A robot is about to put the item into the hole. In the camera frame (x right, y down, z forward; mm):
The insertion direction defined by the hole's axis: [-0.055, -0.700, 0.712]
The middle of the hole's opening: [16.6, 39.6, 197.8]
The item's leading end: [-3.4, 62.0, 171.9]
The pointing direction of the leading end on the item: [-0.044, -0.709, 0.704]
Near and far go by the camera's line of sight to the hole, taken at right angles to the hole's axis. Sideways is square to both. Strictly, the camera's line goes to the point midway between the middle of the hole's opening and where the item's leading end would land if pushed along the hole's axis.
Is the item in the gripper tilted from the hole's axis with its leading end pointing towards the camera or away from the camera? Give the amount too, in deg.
1° towards
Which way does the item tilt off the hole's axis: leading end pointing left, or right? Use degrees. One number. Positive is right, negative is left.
1
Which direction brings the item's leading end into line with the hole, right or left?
right
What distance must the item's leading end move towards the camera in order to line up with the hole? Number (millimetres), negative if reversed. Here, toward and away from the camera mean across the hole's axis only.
-4
